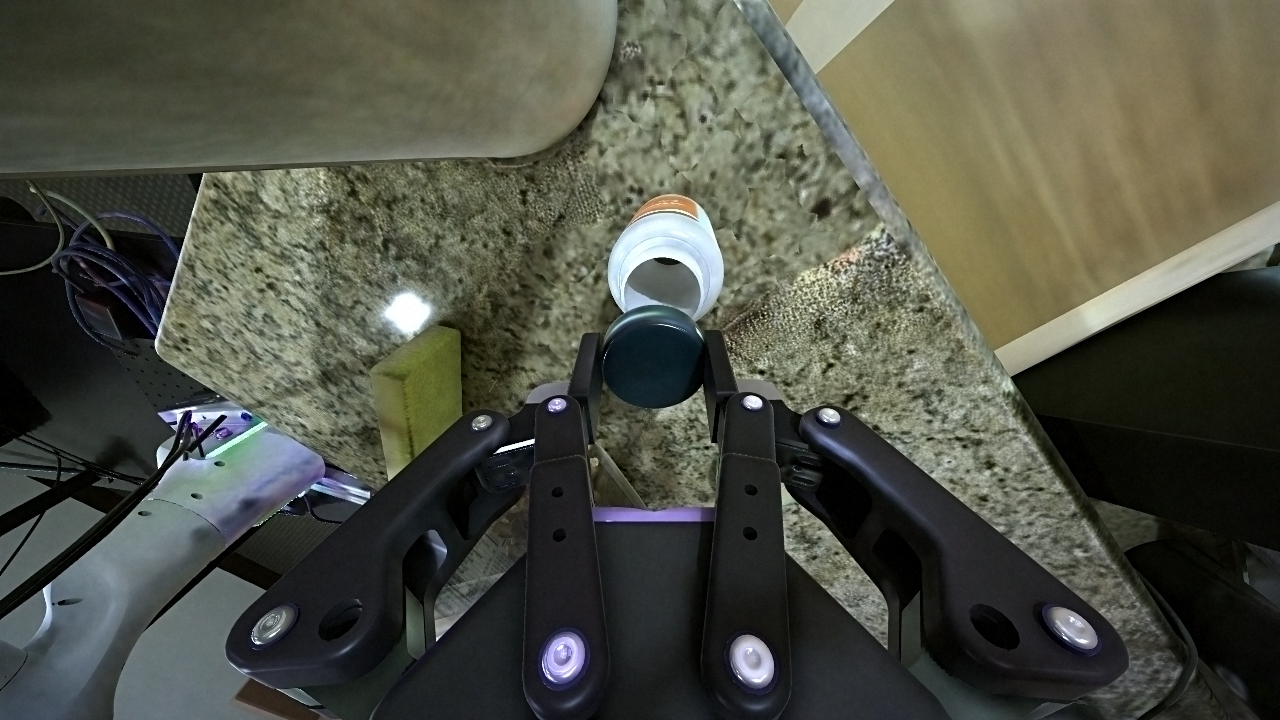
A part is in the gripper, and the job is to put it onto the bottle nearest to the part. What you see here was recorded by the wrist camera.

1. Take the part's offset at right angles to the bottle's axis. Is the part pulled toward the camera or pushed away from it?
pushed
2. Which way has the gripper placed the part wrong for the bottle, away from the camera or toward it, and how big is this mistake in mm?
Away from the camera, 21.0 mm.
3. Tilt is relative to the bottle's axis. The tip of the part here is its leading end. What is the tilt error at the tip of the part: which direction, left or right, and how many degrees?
Left, 7°
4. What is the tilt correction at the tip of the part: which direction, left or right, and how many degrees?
Right, 7°
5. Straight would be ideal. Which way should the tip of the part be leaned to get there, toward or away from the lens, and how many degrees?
Away from the lens, 4°
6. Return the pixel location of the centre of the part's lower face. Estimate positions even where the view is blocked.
(653, 350)
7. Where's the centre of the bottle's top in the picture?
(661, 295)
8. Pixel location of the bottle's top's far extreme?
(656, 333)
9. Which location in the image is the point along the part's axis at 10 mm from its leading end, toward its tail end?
(654, 364)
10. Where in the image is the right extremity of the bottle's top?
(703, 301)
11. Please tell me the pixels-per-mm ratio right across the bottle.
2.6
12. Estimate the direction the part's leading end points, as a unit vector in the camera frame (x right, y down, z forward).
[-0.01, -0.56, 0.83]
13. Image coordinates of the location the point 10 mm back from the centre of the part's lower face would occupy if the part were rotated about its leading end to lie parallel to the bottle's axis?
(651, 362)
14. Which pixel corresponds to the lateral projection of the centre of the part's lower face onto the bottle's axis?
(661, 300)
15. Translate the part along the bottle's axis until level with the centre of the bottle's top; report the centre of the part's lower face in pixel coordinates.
(654, 344)
